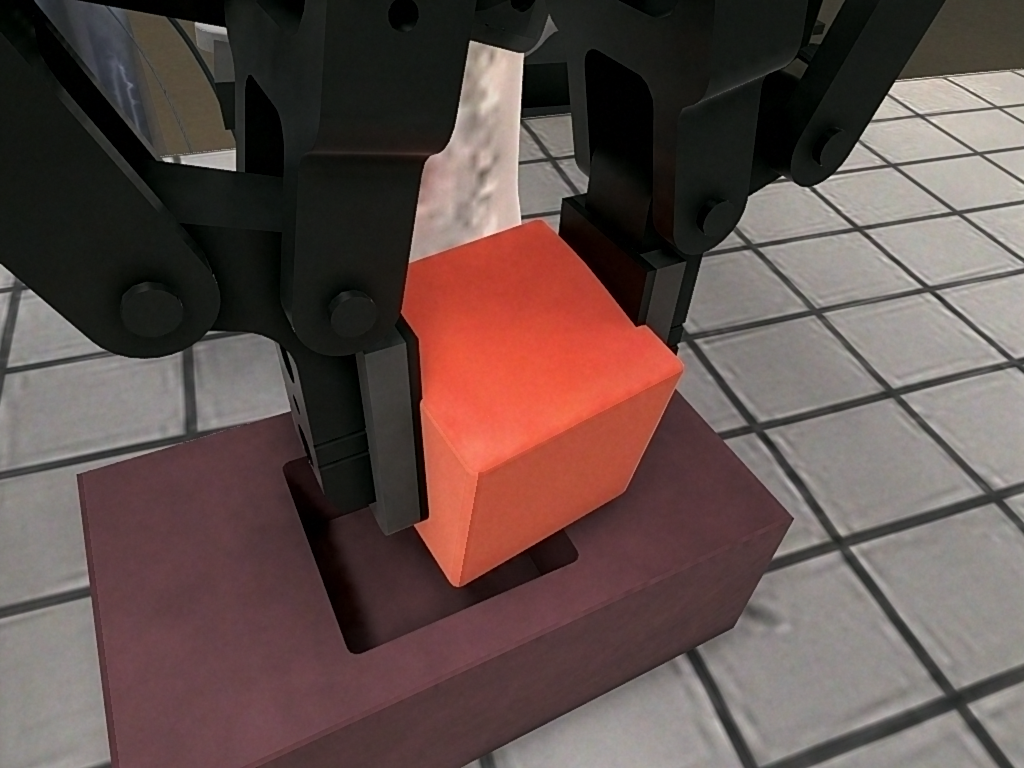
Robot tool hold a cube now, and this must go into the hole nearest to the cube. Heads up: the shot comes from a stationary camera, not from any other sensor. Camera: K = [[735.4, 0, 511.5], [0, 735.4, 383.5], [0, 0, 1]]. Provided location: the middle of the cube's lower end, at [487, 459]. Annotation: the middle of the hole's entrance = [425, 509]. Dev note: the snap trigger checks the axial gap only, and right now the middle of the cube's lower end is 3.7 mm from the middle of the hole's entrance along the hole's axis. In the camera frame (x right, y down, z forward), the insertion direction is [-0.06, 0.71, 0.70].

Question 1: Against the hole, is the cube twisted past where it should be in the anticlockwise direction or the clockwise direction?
anticlockwise
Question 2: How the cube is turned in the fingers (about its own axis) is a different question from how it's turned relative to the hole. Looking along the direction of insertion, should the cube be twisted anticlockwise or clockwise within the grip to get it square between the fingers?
clockwise
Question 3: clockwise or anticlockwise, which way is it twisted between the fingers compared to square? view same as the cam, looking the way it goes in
anticlockwise
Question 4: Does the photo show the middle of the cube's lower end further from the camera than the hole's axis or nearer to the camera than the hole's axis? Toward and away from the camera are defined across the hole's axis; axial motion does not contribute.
Further
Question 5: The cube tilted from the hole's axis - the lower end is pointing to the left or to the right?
Left
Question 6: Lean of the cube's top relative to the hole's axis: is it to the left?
No
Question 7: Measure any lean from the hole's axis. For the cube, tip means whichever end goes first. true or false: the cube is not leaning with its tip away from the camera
false
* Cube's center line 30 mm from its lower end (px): [509, 347]
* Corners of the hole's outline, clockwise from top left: [280, 464], [479, 400], [582, 558], [350, 658]
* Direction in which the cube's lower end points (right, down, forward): [-0.13, 0.62, 0.78]
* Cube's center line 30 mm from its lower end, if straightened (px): [494, 328]
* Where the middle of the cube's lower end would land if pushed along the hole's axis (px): [487, 473]
